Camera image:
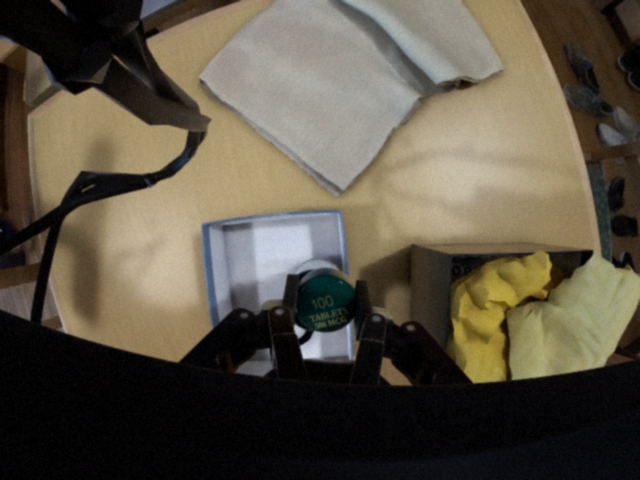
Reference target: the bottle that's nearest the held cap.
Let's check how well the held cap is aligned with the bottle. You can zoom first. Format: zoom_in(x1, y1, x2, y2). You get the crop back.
zoom_in(250, 180, 400, 330)
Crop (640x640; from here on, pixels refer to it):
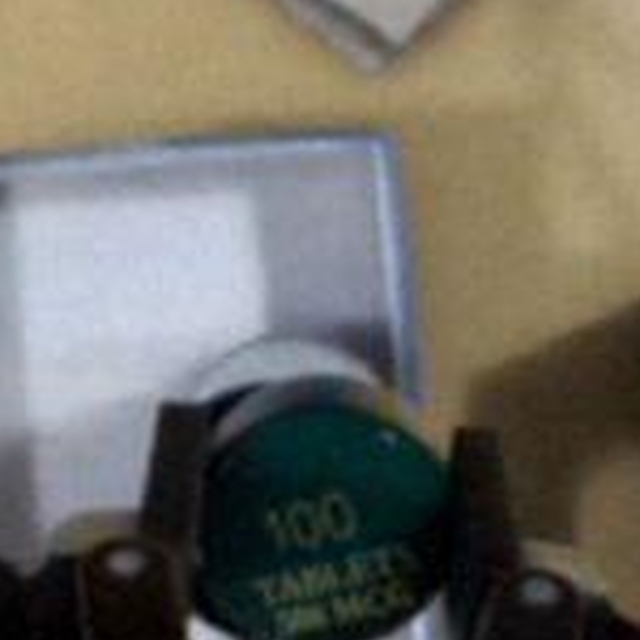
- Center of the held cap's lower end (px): [323, 490]
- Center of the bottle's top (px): [272, 555]
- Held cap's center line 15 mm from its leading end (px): [323, 530]
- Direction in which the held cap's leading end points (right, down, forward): [0.01, -0.23, 0.97]
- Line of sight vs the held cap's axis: 23.1°
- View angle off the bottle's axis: 15.9°
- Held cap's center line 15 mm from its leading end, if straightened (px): [323, 513]
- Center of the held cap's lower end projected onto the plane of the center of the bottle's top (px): [324, 478]

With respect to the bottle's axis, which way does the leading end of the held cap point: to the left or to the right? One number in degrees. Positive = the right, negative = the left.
-0.5

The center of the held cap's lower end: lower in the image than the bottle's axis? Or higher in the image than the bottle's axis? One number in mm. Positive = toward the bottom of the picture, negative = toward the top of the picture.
-13.2

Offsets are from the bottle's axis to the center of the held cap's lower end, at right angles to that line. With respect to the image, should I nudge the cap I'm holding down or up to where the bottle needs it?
down

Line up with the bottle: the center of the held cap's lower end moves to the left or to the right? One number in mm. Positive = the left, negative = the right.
8.4

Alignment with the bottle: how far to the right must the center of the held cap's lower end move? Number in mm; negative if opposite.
-8.4

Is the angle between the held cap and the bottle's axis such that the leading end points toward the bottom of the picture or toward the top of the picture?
Up

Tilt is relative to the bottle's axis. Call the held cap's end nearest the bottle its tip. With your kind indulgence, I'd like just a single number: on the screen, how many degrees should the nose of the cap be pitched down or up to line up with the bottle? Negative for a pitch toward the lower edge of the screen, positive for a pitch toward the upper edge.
-10.1°
